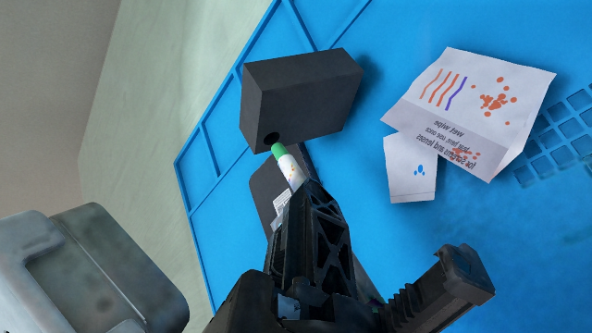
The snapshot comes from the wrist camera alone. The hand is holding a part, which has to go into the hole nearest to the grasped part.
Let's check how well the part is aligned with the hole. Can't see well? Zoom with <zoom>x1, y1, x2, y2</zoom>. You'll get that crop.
<zoom>230, 120, 330, 220</zoom>
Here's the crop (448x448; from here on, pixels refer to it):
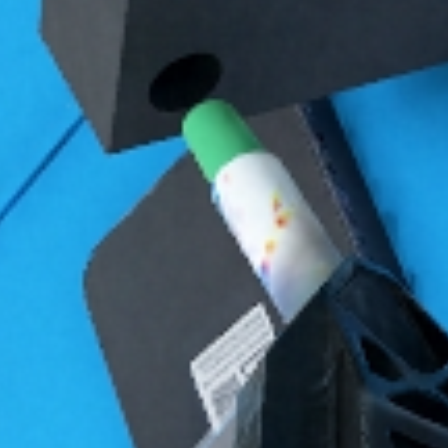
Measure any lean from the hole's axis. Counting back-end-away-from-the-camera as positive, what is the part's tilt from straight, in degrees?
-8 degrees
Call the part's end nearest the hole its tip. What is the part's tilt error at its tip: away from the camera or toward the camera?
The tip is off by 8° away from the camera.
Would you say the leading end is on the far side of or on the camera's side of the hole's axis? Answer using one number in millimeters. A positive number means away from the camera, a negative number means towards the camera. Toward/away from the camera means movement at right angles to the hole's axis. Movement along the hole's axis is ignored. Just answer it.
-4
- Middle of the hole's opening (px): (185,82)
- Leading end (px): (206,118)
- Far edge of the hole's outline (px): (197,102)
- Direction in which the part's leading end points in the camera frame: [-0.42, -0.67, 0.61]
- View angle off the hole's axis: 54 degrees
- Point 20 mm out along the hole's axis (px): (253,194)
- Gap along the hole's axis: 9 mm
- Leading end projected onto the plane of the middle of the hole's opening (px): (176,68)
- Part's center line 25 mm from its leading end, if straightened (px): (297,268)
